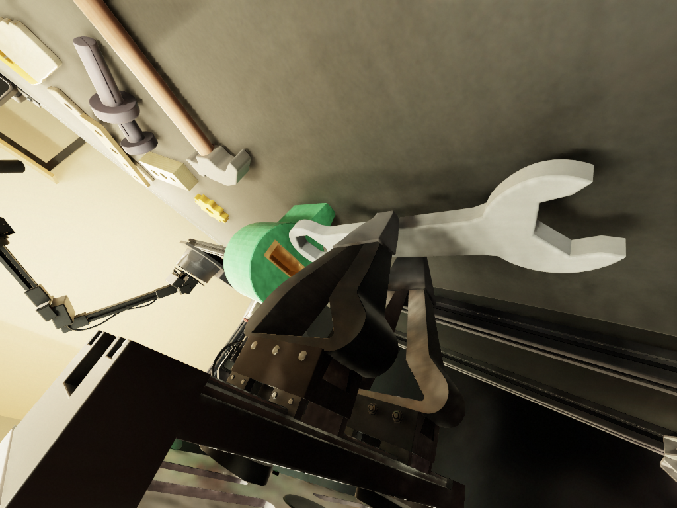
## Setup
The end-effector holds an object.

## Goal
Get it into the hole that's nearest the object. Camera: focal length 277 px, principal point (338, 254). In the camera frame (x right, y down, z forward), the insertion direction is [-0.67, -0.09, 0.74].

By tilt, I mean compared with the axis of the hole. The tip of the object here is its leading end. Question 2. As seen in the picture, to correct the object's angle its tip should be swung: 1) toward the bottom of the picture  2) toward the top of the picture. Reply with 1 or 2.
2
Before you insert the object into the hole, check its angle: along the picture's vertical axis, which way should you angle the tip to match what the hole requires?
Up
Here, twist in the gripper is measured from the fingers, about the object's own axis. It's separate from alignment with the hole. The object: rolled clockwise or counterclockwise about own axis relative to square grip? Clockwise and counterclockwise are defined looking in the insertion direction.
clockwise
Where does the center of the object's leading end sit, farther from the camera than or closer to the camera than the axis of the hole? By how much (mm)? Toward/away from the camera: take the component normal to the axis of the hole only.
3.9 mm closer
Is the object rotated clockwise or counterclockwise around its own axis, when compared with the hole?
clockwise
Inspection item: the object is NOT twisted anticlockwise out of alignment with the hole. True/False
True
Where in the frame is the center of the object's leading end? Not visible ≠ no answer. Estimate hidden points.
(299, 245)
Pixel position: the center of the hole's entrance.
(291, 267)
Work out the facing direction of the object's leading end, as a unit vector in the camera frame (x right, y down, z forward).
[-0.69, 0.02, 0.73]
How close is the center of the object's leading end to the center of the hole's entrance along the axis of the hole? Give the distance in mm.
10.8 mm
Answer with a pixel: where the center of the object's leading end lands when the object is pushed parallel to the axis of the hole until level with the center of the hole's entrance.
(291, 244)
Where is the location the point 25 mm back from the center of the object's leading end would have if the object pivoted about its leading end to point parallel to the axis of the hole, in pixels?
(320, 248)
